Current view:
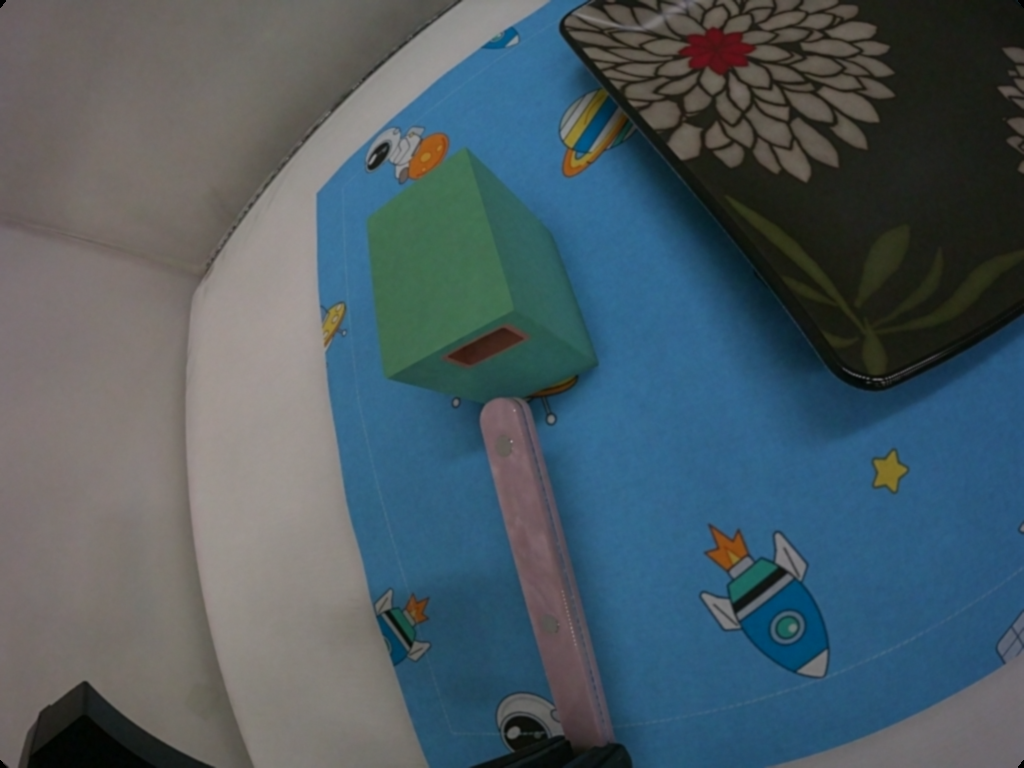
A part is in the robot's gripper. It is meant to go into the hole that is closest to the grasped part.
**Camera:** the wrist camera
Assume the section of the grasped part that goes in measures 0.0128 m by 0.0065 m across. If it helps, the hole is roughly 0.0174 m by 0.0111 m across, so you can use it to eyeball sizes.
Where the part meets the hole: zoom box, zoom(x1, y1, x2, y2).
zoom(340, 250, 610, 520)
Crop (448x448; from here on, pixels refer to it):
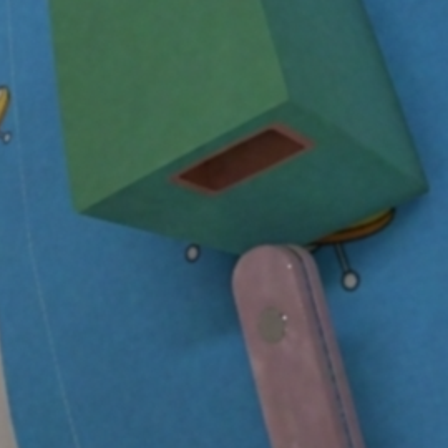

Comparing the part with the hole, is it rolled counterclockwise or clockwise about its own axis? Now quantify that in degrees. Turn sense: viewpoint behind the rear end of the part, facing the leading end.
13 degrees counterclockwise

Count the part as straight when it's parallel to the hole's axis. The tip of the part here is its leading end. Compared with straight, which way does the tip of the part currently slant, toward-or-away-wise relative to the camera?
Toward the camera

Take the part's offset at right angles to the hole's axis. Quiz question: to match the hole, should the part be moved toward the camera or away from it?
Toward it

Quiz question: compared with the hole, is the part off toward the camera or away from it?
Away from it
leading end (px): [266, 247]
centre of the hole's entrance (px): [241, 161]
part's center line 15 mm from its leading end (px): [290, 343]
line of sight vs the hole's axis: 65 degrees
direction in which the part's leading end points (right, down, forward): [-0.25, -0.94, 0.23]
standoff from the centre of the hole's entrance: 12 mm
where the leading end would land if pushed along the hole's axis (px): [247, 175]
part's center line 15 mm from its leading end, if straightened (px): [290, 342]
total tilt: 6 degrees
